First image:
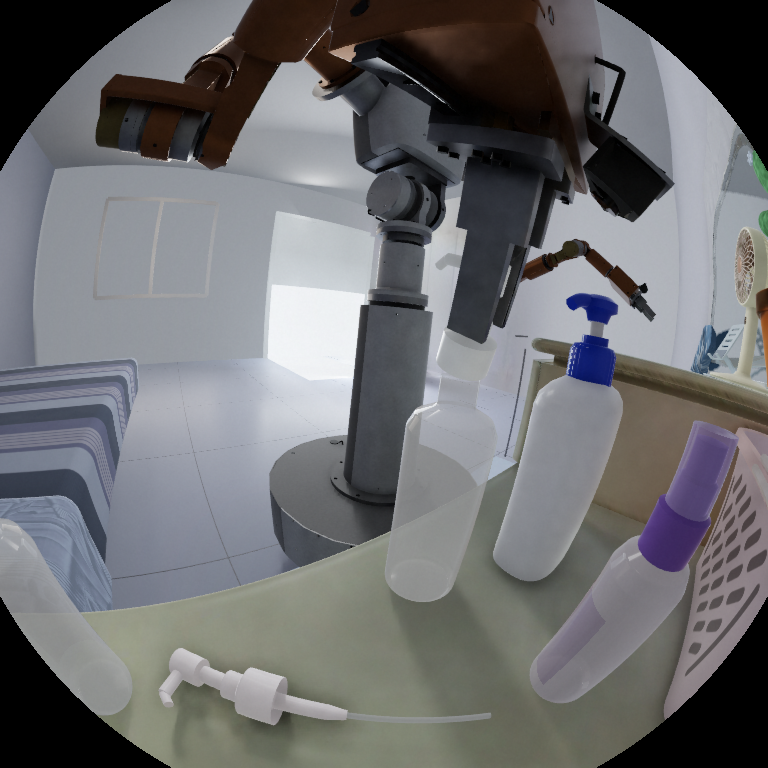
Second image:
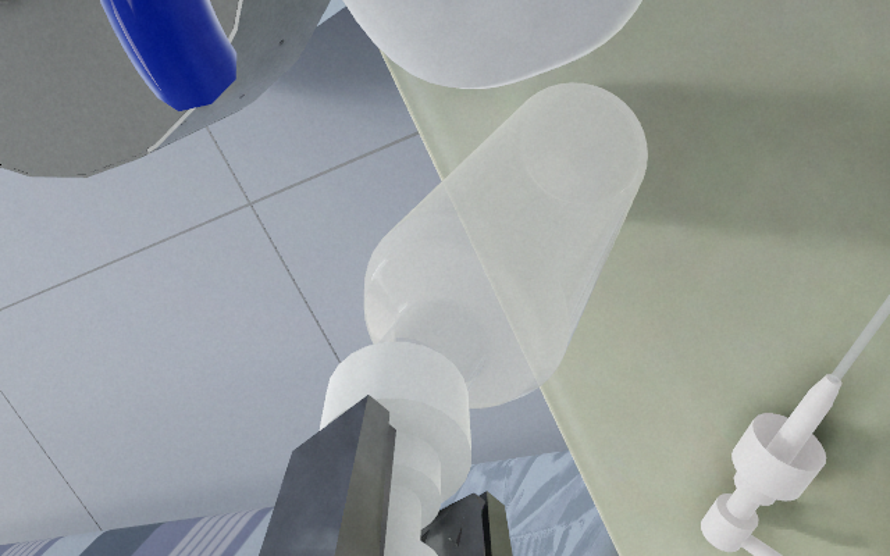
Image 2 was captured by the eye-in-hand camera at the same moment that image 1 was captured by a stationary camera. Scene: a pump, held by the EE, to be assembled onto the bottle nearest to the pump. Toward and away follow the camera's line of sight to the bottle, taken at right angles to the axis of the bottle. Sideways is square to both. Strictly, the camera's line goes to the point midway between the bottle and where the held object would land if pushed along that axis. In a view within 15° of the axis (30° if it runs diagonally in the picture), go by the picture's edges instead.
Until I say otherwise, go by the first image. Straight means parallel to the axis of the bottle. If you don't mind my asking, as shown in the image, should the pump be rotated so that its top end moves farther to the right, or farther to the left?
Its top end should move 7° farther to the left.
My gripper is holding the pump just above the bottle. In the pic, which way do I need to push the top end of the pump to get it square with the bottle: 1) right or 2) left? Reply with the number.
2
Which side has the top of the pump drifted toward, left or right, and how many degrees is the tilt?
Right, 7°
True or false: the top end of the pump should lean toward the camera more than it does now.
False
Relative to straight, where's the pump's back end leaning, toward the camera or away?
It's leaning toward the camera.
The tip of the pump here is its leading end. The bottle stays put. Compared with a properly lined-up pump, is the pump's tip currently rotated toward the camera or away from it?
The tip is rotated 19° away from the camera.
